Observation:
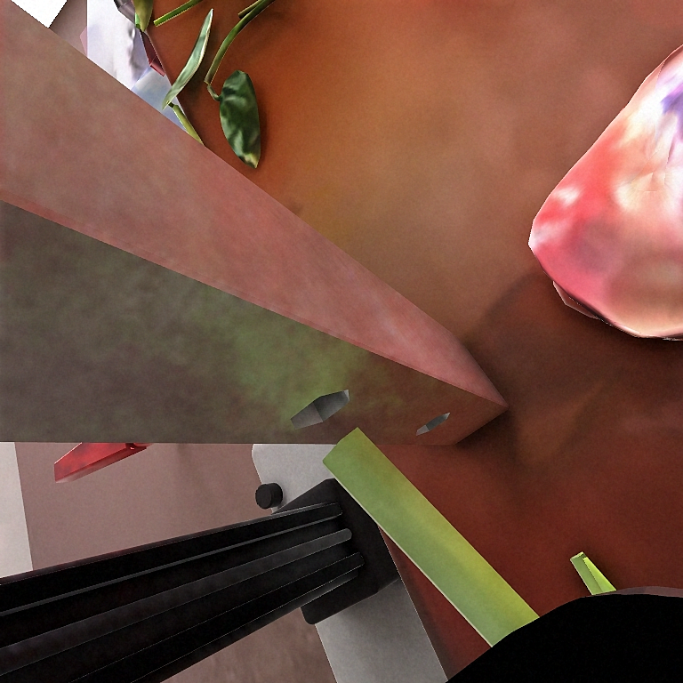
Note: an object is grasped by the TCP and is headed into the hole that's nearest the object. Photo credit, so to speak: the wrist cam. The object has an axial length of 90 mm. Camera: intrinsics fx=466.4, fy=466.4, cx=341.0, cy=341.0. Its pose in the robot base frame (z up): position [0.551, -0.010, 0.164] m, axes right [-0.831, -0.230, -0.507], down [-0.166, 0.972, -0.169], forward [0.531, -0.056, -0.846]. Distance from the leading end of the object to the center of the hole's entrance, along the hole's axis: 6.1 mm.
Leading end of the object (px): x=339, y=445
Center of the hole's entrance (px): x=321, y=410
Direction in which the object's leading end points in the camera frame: [-0.67, -0.68, 0.29]
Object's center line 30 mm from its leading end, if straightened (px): x=455, y=665
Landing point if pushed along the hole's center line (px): x=321, y=410
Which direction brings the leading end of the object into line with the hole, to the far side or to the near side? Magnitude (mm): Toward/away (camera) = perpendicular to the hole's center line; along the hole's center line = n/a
Near side, 0.3 mm
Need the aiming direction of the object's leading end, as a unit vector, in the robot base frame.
[0.83, -0.52, 0.21]
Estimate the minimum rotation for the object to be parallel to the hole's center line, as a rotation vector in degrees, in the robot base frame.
[8, 9, -10]
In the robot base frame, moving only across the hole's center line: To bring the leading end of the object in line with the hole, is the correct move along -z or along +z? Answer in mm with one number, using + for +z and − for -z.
0.2
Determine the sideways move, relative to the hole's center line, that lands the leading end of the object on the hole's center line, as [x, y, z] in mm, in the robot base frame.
[-0.1, -0.1, 0.2]
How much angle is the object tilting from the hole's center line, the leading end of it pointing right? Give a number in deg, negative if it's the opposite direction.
-14
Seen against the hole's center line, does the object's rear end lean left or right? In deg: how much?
Right, 14 deg
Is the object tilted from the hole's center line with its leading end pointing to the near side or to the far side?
Near side
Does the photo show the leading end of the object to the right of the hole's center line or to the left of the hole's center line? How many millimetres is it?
Left, 0.1 mm
